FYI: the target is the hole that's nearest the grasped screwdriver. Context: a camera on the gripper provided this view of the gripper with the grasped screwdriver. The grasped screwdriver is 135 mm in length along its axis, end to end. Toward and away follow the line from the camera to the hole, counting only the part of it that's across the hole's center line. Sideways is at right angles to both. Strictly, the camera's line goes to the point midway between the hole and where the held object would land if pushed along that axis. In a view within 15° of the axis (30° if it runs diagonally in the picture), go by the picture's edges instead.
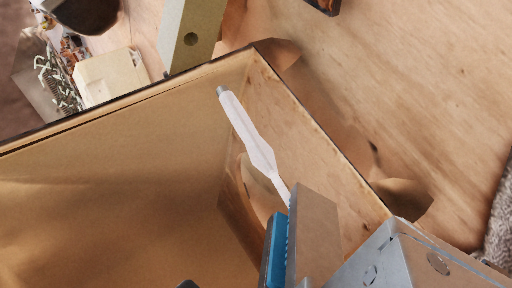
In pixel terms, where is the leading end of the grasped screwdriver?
(221, 89)

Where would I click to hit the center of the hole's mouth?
(190, 39)

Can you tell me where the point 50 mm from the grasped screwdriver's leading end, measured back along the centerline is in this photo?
(253, 141)

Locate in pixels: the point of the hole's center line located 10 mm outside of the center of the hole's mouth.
(194, 45)

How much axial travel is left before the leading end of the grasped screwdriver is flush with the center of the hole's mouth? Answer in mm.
70.6 mm

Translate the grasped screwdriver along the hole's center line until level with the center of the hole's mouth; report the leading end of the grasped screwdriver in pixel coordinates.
(192, 39)

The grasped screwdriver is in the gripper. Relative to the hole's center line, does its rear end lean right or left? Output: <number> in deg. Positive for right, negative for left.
0

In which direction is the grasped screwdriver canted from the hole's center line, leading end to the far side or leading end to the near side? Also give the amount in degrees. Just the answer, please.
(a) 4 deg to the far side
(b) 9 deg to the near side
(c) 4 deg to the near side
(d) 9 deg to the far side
c

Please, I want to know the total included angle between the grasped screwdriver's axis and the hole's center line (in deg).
4 deg
